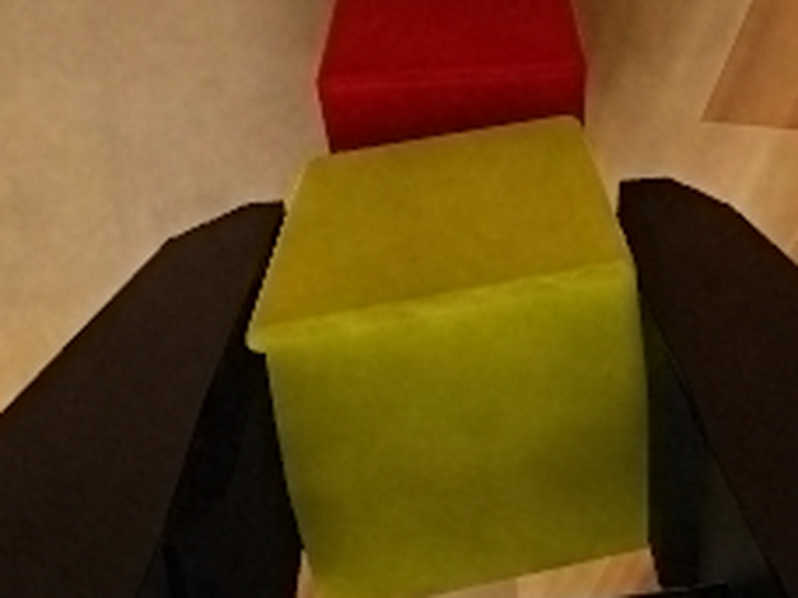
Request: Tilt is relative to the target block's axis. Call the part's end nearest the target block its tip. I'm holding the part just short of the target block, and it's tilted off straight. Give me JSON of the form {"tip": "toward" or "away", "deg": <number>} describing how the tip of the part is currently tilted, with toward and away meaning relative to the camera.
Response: {"tip": "away", "deg": 18}

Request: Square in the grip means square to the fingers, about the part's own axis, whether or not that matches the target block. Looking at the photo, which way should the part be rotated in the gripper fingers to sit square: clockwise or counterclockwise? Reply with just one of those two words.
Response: clockwise

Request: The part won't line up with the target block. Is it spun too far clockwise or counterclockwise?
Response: It's spun 5° too far counterclockwise.

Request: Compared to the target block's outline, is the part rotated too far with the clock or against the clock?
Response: against

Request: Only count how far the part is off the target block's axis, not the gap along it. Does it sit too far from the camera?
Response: Yes.
